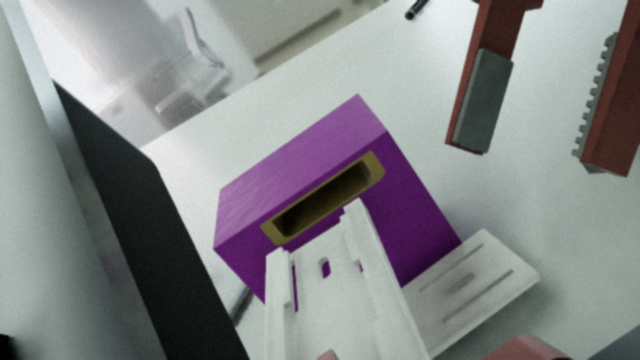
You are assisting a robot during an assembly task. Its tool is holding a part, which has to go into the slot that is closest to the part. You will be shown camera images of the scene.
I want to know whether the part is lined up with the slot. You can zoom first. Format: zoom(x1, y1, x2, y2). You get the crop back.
zoom(130, 50, 440, 360)
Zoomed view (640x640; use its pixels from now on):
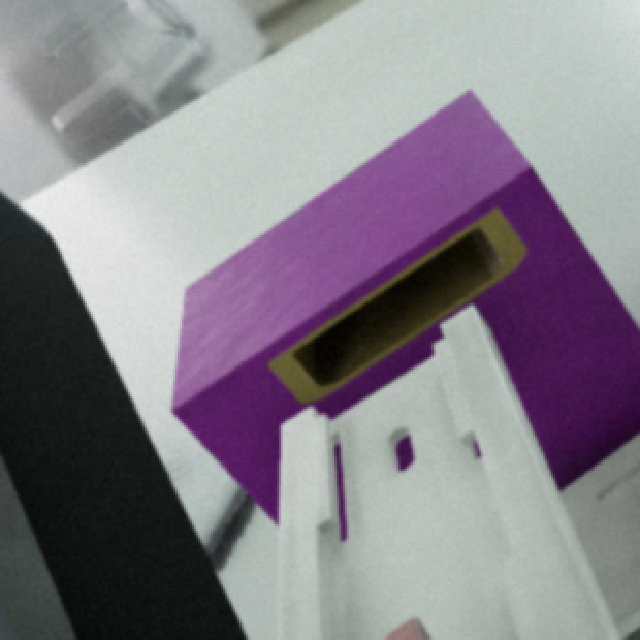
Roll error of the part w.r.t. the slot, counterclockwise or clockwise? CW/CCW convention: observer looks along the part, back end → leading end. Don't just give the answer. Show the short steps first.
Across its leading end, its midline runs from [290, 437] to [482, 317]
Matched to the slot, that would run from [292, 439] to [480, 314]
So it's rolled about 2° clockwise
Answer: Clockwise
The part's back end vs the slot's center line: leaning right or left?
Left
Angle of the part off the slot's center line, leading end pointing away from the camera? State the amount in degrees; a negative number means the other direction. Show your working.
Leading end at [385, 378]
50 mm back along its center line: [414, 539]
If it were straight, that would be at [428, 553]
The difference has a component of 17.0 px closer to the camera
At about 6.03 px/mm, that's 17.0 / 6.03 = 2.8 mm
Its back end leans asin(2.8 / 50) = 3° that way, so its leading end points farther from the camera
Answer: 3
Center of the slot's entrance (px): [399, 310]
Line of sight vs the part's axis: 26 degrees
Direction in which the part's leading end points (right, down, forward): [-0.08, -0.34, 0.94]
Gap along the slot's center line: 22.0 mm
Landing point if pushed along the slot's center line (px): [372, 324]
